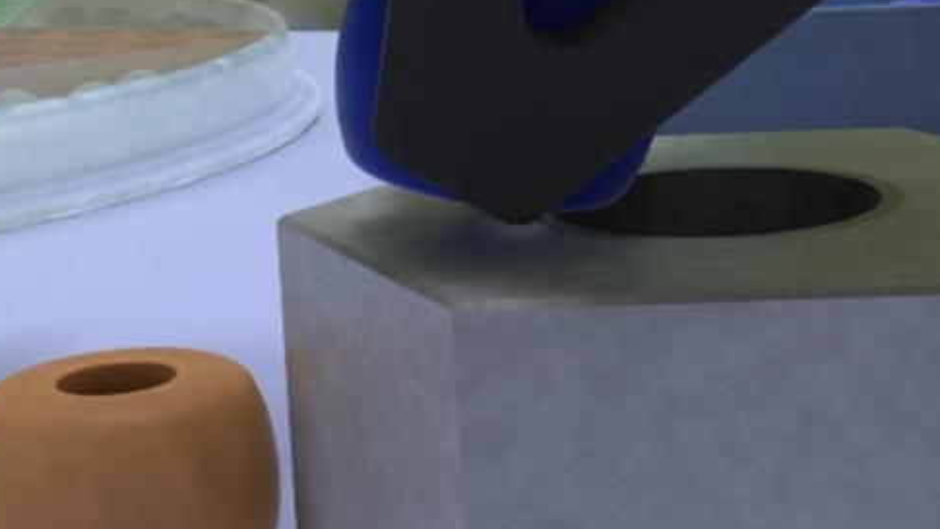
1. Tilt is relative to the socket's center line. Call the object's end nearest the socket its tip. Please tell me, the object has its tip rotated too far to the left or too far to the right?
Too far to the left.
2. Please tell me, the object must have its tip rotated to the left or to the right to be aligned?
To the right.
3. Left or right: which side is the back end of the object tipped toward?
Right
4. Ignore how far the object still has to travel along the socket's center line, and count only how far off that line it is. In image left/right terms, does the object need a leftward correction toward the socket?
No
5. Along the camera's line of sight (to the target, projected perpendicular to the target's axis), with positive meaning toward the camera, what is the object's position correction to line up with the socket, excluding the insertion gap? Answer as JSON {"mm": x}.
{"mm": -5.2}
